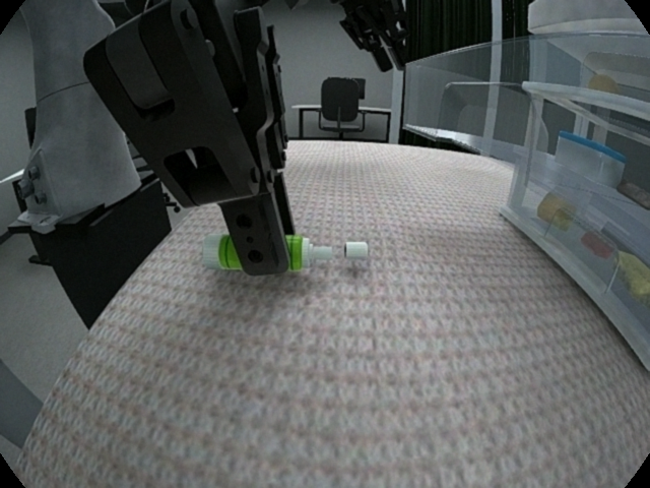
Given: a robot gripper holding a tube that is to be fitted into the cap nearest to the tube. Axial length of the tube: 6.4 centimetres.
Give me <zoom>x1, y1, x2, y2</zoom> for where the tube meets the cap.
<zoom>270, 200, 380, 310</zoom>
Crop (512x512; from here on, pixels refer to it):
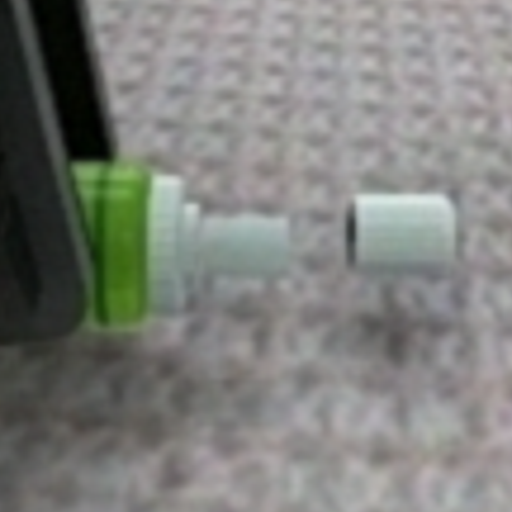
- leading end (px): (287, 248)
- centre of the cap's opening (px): (351, 235)
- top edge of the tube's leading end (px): (287, 217)
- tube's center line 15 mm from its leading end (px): (145, 246)
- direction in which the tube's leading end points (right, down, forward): [1.00, 0.01, 0.01]
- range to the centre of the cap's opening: 14.2 cm
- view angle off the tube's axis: 88.1°
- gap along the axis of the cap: 8 mm
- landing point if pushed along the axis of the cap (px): (361, 249)
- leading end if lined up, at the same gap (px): (283, 234)
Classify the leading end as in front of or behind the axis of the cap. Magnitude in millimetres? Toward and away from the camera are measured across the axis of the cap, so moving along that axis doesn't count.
Can't tell exactly from this view: somewhere between 23 mm in front and 0 mm. A closer look or another angle would help.
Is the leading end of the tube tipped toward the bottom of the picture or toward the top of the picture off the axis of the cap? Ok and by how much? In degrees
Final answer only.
up, 0.1°
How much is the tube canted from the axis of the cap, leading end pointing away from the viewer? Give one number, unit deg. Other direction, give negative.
-0.7
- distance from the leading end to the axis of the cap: 11 mm
